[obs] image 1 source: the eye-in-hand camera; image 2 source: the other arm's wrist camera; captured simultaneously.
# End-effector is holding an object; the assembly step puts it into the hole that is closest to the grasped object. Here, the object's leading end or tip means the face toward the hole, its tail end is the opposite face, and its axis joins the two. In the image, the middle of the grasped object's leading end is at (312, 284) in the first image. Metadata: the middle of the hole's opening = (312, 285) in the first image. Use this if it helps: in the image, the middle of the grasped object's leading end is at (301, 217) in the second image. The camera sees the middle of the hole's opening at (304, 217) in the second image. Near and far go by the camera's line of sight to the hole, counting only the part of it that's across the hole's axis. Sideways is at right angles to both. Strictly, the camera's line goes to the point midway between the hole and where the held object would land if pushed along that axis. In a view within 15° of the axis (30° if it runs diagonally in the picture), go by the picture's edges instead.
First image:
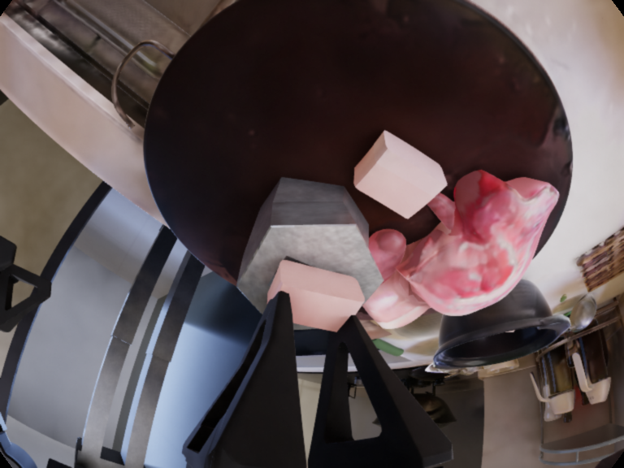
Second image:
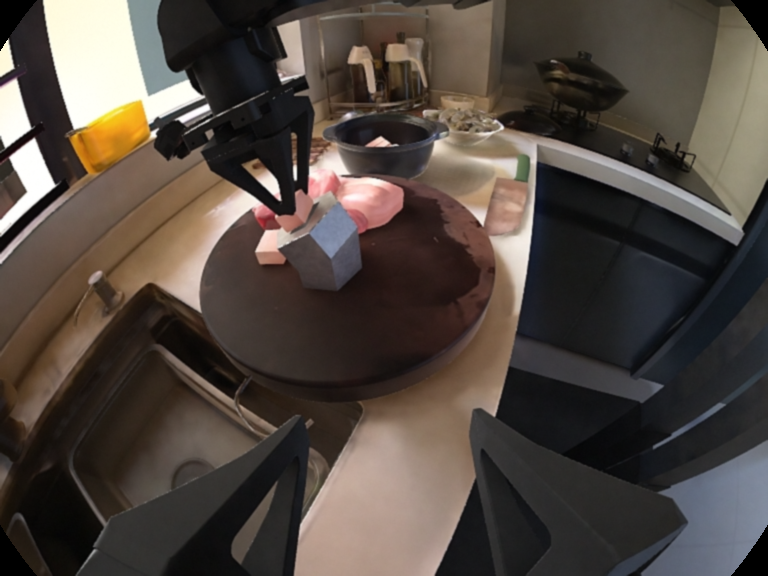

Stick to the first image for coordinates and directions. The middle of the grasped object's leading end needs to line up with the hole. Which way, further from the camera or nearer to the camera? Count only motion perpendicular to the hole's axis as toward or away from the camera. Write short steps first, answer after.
The first image: leading end at (312, 284), hole at (312, 285)
The second image: leading end at (301, 217), hole at (304, 217)
Let g be the gap along the axis, d the offset away from the first image's camera, and s the offset to the right in the first image
s ≈ 0.1 mm
In the first image it looks -0.7 mm out along the axis: 0.63 g + 0.78 d = -0.7
In the second image it looks 2.0 mm out along the axis: 0.95 g + 0.3 s = 2.0
Solving: g = 2.1 mm, d = -2.6 mm
So: further
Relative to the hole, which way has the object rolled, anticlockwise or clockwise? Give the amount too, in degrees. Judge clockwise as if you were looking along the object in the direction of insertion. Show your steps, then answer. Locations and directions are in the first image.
Across its leading end, its midline runs from (275, 274) to (346, 292)
Matched to the hole, that would run from (277, 269) to (343, 296)
So it's rolled about 9° anticlockwise
So: anticlockwise, 9 degrees
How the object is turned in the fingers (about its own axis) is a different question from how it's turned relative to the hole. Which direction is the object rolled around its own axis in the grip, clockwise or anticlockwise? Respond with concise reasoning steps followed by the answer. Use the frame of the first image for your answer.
Across its leading end, its midline runs from (275, 274) to (346, 292)
Square in the fingers, that would run from (277, 270) to (343, 295)
So it's rolled about 7° anticlockwise
So: anticlockwise
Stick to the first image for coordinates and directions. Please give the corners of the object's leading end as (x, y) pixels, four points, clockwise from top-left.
(282, 256), (355, 277), (337, 306), (268, 290)
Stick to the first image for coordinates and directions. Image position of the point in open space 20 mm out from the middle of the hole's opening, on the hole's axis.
(316, 313)
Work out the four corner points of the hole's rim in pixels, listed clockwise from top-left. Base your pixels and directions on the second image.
(303, 209), (320, 200), (306, 226), (288, 235)
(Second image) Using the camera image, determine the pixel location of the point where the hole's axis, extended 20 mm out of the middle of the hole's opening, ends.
(291, 201)
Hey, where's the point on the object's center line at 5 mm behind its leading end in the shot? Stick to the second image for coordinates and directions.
(297, 213)
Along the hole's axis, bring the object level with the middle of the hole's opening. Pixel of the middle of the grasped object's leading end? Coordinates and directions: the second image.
(302, 219)
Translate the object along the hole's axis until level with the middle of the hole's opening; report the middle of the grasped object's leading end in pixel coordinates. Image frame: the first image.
(311, 281)
